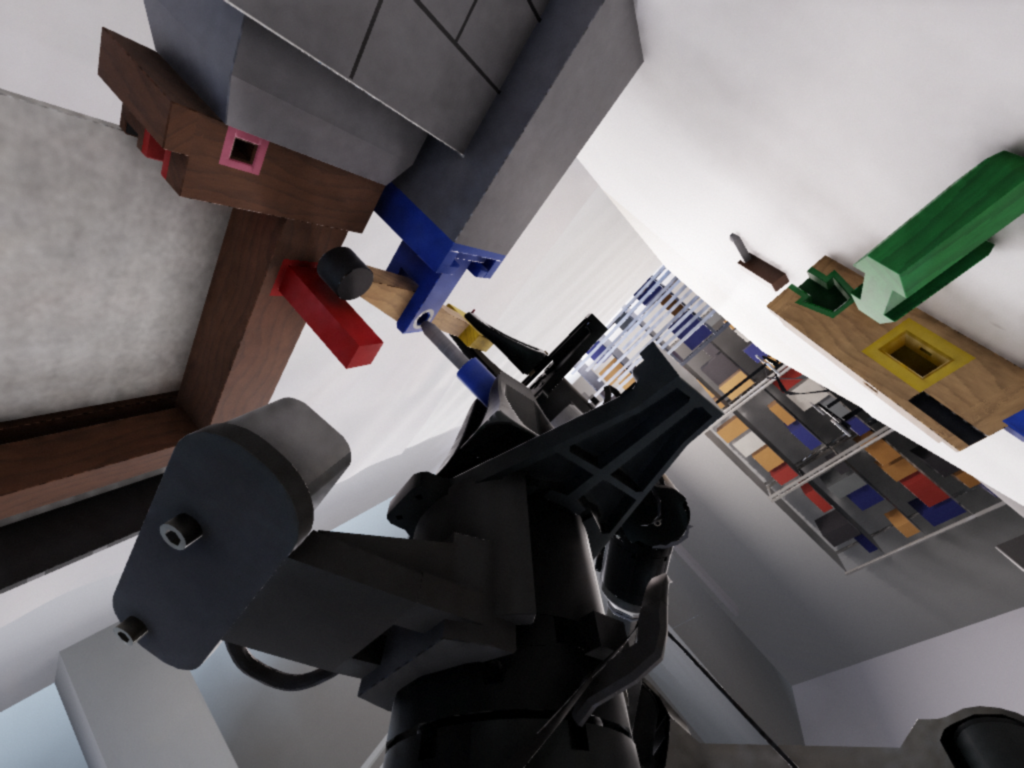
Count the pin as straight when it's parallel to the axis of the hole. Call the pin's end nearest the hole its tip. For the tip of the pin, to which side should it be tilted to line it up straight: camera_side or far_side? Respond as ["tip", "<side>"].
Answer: ["tip", "far_side"]

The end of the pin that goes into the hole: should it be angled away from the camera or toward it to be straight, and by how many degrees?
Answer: Away from the camera, 4°

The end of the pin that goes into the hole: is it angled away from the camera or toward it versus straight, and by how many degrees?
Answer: Toward the camera, 4°

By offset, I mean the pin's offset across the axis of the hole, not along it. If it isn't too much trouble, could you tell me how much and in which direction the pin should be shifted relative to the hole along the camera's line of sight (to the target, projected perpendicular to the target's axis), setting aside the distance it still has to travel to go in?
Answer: 7.3 mm away from the camera

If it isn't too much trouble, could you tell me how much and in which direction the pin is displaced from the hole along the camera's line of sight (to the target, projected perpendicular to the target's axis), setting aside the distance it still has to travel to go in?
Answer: 7.3 mm toward the camera

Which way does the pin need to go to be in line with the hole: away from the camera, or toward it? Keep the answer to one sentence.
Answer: It needs to go away from the camera.

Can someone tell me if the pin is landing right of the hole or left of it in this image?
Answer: It's landing left of it.

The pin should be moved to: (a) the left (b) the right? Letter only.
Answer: b
